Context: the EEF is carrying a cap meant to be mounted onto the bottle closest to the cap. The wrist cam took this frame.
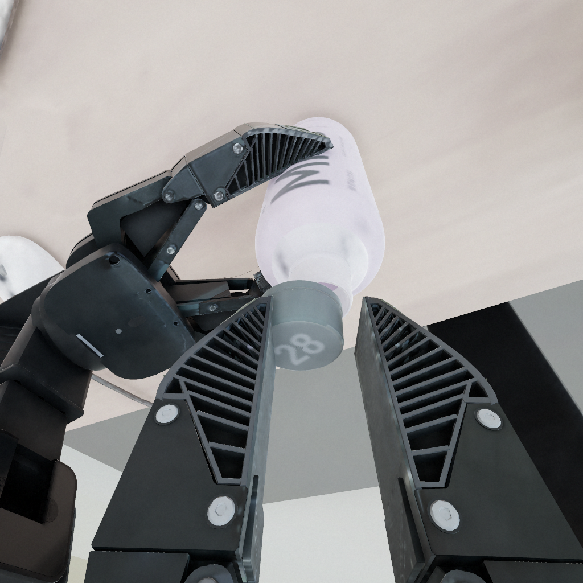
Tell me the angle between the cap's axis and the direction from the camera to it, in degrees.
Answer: 48.0°
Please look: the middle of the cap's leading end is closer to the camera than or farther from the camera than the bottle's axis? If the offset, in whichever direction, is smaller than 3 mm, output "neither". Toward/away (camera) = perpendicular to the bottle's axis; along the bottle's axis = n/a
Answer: Closer
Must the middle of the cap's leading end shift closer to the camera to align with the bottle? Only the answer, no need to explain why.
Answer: No
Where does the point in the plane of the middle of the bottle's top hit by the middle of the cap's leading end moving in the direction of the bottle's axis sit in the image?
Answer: (300, 296)
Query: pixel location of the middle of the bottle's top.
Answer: (320, 304)
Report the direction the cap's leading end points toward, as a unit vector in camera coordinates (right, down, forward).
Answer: [0.03, -0.71, 0.71]
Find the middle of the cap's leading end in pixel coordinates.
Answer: (299, 309)
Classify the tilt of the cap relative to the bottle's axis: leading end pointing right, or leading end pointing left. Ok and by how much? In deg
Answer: Left, 1.1°
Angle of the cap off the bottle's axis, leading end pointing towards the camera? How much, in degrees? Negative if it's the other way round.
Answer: 4.8
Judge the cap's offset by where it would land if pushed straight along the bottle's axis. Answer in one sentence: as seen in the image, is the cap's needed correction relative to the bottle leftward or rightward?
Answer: Its needed correction is rightward.
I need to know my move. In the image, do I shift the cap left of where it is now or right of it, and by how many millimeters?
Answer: Right of it, 8 mm
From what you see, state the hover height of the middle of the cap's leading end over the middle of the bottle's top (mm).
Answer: 8 mm
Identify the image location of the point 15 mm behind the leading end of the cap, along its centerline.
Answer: (299, 343)
